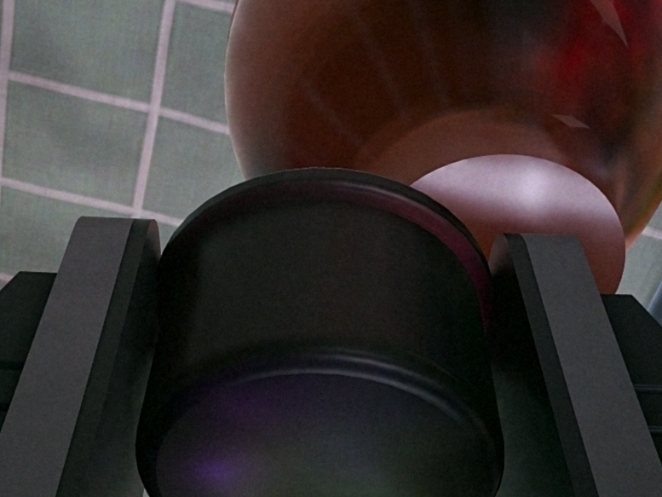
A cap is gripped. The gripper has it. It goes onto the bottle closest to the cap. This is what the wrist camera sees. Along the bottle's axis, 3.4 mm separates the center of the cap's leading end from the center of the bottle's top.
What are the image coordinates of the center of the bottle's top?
(493, 268)

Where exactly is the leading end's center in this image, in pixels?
(322, 302)

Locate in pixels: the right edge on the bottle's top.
(627, 255)

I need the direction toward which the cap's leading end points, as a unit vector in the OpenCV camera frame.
[0.04, -0.59, 0.81]

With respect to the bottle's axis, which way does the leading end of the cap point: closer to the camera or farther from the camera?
closer

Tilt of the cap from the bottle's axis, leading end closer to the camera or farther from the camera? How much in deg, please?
closer, 6 degrees

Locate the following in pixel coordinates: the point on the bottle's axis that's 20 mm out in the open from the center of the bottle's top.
(529, 411)

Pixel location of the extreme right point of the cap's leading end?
(493, 288)

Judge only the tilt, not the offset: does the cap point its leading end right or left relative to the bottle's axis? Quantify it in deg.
right, 1 degree

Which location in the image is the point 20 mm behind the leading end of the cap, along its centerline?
(318, 473)

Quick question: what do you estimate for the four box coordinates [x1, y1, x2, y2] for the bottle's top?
[362, 154, 624, 366]

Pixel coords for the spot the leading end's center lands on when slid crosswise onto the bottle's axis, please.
(498, 288)
